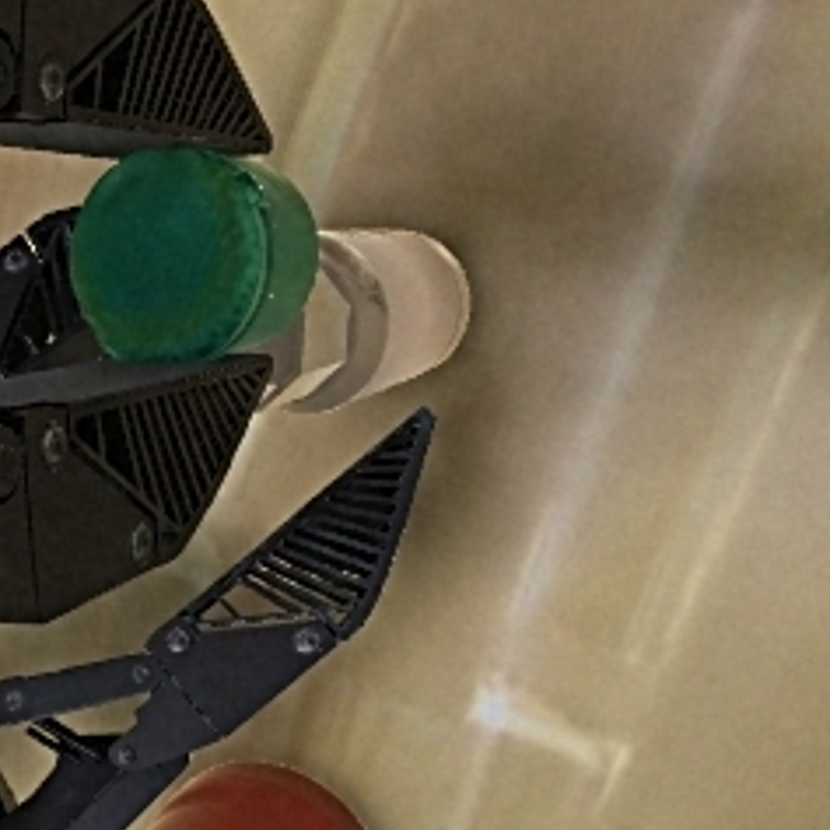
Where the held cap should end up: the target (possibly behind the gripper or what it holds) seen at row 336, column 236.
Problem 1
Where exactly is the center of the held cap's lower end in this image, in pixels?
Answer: (231, 254)

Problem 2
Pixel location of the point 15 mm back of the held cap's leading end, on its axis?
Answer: (191, 255)

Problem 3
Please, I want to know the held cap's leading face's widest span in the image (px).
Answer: 192

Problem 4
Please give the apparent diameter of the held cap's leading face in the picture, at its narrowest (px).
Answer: 169

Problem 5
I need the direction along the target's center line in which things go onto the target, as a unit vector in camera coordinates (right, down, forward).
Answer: [0.09, -0.14, 0.99]

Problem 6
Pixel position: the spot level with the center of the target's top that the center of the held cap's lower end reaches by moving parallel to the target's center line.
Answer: (245, 253)

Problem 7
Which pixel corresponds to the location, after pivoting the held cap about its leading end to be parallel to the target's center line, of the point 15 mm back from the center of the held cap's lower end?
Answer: (192, 256)

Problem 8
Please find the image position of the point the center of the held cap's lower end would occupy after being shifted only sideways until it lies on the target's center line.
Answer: (223, 339)

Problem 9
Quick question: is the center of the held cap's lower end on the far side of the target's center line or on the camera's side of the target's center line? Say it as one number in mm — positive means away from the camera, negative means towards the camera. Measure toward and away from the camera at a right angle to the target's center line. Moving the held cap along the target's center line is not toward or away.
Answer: -3.6

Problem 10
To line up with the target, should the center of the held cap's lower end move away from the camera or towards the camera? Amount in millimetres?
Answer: 3.6 mm away

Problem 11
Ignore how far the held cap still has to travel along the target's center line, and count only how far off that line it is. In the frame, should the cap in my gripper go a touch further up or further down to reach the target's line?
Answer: down

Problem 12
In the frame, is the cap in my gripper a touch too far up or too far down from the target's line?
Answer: up

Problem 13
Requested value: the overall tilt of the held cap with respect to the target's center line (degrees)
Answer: 1
